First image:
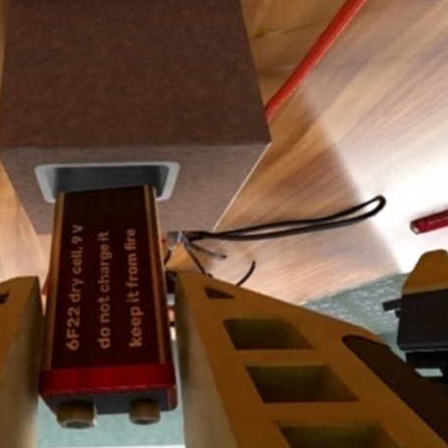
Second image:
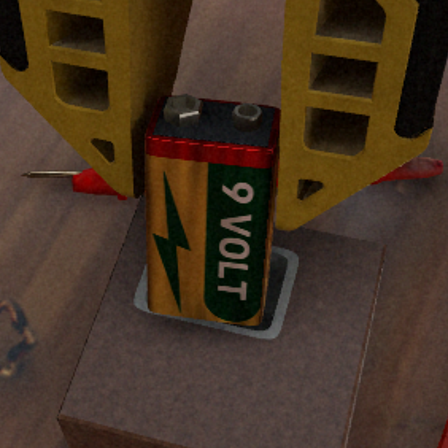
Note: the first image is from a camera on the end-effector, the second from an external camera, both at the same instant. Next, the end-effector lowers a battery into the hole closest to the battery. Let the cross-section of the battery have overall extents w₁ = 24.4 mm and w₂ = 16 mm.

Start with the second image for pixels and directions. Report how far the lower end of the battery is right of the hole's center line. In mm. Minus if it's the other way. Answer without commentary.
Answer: -2.1

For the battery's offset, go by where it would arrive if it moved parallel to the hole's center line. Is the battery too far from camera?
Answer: No

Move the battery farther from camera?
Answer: Yes

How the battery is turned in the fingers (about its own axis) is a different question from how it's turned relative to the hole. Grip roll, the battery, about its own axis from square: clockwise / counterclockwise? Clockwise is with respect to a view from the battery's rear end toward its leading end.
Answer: Counterclockwise

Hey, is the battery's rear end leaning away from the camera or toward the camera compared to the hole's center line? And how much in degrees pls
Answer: Away, 16.1 deg

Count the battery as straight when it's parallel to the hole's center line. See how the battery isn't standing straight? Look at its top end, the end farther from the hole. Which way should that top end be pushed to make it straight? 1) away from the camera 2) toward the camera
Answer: 2

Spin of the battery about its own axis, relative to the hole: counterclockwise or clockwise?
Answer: Counterclockwise

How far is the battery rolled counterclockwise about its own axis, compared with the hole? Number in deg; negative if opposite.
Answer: 6.8

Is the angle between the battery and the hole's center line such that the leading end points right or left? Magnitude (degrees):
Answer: Left, 4.8 deg

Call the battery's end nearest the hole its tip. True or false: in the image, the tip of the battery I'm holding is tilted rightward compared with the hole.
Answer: False
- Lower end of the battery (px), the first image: (107, 206)
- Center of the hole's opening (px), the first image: (107, 184)
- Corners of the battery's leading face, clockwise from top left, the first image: (53, 190), (154, 180), (157, 220), (66, 228)
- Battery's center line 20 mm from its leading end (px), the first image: (108, 277)
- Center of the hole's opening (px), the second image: (216, 279)
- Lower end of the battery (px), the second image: (208, 296)
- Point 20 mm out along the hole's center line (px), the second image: (213, 230)
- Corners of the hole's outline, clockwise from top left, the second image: (168, 229), (290, 255), (269, 333), (141, 304)
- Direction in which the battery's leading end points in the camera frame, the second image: [-0.01, 0.78, 0.63]
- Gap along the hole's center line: 3.3 mm
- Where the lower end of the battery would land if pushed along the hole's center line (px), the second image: (209, 303)
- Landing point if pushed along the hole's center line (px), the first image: (107, 194)
